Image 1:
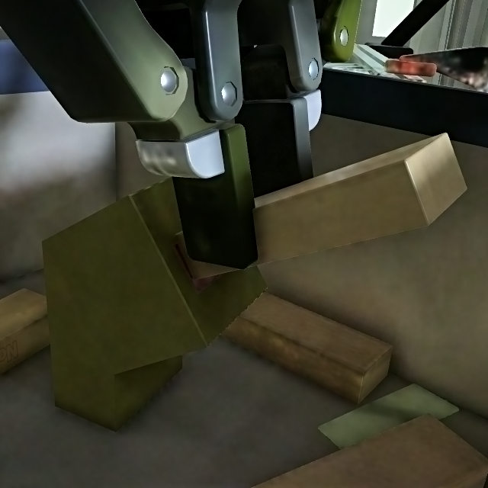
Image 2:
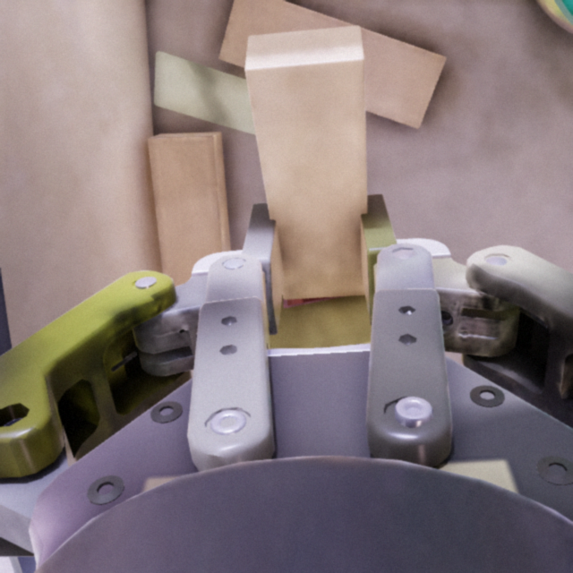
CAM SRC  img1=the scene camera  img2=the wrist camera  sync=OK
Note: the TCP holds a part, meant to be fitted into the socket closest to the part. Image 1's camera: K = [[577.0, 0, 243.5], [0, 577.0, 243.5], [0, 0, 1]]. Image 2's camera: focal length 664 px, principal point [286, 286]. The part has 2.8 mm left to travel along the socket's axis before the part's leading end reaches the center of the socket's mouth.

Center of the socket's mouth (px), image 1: [208, 253]
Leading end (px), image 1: [210, 242]
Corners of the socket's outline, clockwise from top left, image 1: [174, 245], [216, 219], [237, 260], [198, 291]
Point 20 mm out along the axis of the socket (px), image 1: [259, 232]
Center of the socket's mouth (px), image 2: [327, 277]
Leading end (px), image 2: [325, 279]
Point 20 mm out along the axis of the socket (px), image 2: [309, 235]
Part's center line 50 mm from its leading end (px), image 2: [312, 142]
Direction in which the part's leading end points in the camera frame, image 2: [0.11, 0.66, 0.74]
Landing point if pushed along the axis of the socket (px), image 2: [327, 285]
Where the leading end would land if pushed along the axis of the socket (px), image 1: [203, 245]

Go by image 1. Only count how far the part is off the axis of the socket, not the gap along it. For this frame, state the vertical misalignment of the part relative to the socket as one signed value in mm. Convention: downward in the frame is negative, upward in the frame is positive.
+3 mm

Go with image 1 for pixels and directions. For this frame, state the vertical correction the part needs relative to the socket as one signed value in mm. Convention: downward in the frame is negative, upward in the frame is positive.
-3 mm

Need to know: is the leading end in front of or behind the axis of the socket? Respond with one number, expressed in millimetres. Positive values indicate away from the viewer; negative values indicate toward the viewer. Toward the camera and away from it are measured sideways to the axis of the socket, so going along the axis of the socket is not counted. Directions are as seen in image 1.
0

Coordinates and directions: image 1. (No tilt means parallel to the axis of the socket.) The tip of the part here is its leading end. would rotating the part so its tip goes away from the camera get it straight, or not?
no

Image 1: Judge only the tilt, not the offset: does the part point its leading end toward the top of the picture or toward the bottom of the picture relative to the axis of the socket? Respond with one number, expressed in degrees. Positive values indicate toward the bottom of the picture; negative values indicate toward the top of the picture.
-4.7

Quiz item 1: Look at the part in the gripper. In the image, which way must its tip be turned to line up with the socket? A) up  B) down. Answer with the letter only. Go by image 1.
B
